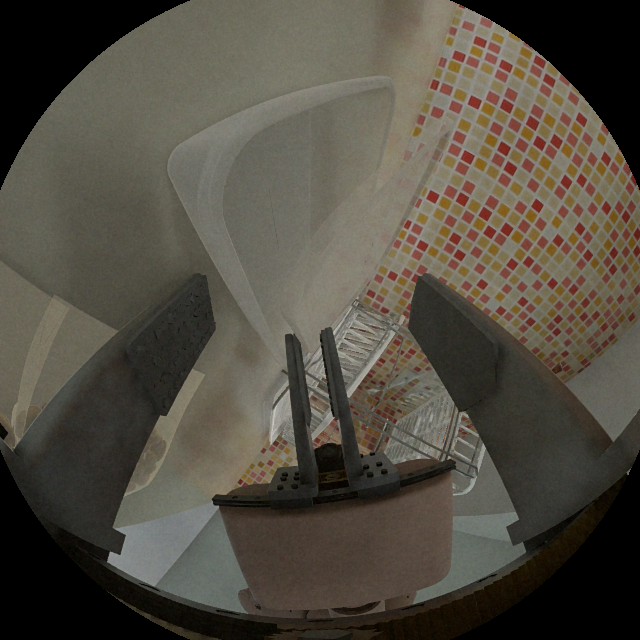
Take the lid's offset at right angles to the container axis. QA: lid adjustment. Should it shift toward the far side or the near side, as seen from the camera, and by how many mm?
Near side, 20 mm
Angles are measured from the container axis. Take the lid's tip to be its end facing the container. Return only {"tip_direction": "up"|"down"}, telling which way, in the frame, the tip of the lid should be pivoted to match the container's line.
{"tip_direction": "down"}
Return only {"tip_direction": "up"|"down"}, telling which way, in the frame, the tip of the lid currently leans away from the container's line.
{"tip_direction": "up"}
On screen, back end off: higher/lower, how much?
Lower, 7°
